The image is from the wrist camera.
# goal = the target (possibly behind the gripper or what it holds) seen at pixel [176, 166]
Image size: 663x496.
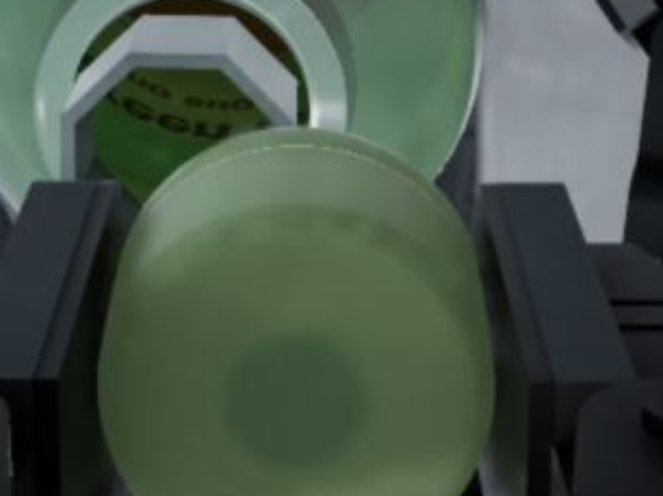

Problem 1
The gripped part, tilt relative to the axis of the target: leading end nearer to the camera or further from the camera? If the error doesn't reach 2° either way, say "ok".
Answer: ok
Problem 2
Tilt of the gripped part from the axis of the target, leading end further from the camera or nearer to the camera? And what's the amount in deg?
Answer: Nearer, 1°
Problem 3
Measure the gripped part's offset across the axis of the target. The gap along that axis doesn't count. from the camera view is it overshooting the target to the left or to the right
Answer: to the right
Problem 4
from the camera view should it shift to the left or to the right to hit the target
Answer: to the left
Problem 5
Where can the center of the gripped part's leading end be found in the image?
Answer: (298, 301)
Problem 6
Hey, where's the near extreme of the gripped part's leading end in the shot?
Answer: (325, 128)
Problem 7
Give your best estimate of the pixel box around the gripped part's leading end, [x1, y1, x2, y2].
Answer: [116, 127, 480, 468]
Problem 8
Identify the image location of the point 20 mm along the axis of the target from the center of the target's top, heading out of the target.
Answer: (158, 241)
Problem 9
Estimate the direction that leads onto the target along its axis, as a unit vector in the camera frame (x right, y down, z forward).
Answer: [0.03, -0.20, 0.98]
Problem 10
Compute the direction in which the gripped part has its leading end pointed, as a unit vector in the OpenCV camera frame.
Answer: [0.03, -0.22, 0.98]
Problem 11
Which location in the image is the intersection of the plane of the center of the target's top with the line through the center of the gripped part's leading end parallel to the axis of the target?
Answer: (304, 175)
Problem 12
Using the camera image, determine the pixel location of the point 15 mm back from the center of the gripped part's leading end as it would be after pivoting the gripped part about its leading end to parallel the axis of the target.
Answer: (294, 381)
